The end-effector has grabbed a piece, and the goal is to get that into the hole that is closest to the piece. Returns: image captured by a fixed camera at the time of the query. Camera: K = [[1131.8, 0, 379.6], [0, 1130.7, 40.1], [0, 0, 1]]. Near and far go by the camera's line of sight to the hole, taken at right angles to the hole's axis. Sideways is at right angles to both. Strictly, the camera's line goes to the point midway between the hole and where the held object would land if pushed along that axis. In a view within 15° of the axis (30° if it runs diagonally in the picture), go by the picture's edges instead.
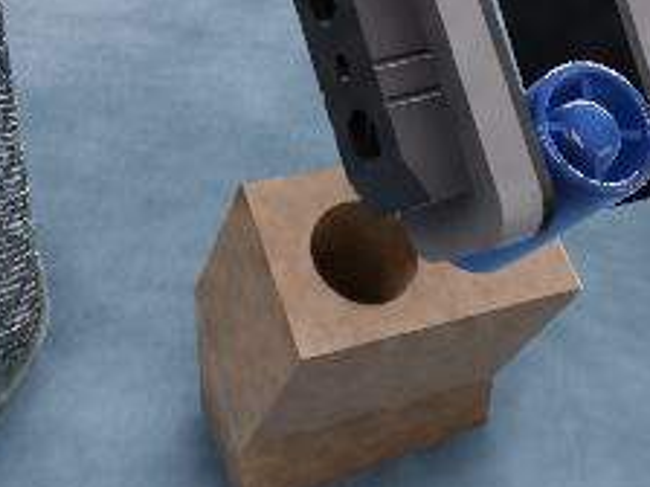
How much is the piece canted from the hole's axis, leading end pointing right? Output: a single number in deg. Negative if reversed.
-9
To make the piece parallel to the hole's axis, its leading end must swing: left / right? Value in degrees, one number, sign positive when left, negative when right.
-9
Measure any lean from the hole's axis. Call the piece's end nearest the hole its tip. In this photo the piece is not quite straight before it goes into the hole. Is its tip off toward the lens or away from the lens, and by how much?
Away from the lens, 7°
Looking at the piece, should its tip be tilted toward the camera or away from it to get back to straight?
toward
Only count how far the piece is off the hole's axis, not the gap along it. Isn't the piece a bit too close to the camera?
Yes
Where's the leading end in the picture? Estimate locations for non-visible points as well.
(473, 211)
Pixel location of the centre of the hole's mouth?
(365, 251)
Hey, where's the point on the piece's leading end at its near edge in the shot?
(440, 257)
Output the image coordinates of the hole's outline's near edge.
(335, 292)
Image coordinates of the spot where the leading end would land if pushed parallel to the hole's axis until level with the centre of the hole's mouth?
(395, 313)
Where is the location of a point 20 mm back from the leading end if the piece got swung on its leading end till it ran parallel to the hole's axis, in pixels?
(537, 128)
